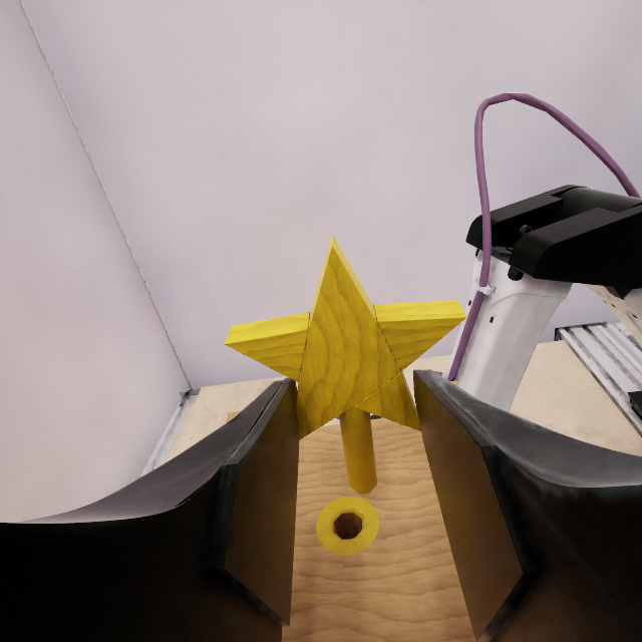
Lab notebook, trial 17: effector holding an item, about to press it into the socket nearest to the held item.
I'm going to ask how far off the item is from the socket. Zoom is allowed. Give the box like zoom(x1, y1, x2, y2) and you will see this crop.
zoom(290, 400, 440, 550)
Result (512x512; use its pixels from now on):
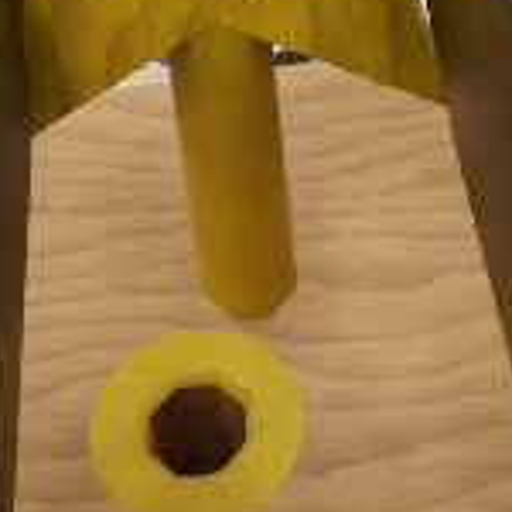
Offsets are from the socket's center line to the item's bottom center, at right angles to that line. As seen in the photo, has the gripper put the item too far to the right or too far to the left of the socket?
It has put it too far to the right.
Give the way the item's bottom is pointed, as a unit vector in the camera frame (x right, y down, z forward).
[0.14, 0.88, 0.46]
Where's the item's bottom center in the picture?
(250, 292)
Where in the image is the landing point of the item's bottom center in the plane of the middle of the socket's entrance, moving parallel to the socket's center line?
(271, 384)
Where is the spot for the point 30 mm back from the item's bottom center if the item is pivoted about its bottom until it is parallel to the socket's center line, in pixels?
(203, 82)
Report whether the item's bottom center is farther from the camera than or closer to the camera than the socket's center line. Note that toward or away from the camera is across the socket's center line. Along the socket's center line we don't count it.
farther
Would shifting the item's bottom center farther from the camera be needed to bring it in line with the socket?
no
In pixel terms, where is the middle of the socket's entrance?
(195, 423)
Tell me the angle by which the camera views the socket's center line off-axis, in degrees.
36 degrees
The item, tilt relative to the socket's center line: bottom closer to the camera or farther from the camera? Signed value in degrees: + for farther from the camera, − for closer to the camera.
-1
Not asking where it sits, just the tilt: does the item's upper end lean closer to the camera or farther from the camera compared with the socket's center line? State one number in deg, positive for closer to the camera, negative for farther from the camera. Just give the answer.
-1
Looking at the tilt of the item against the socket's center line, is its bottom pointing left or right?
left
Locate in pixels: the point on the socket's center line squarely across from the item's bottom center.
(170, 331)
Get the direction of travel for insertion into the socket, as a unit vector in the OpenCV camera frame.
[0.20, 0.86, 0.48]
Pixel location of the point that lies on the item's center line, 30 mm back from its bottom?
(223, 75)
